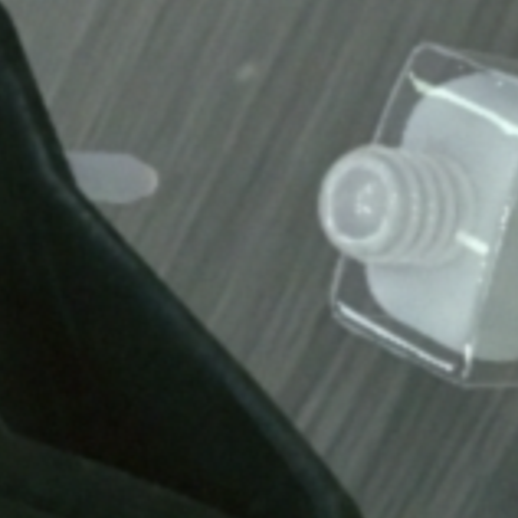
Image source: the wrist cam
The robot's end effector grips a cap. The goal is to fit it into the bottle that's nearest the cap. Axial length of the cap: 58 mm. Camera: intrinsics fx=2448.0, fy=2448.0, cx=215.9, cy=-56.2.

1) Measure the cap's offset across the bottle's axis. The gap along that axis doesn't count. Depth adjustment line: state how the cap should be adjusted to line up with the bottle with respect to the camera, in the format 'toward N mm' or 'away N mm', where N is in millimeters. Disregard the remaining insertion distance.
away 3.1 mm
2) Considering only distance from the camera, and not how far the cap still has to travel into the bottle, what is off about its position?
It is too close to the camera
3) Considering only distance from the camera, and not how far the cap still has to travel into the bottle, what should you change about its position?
Move it farther from the camera
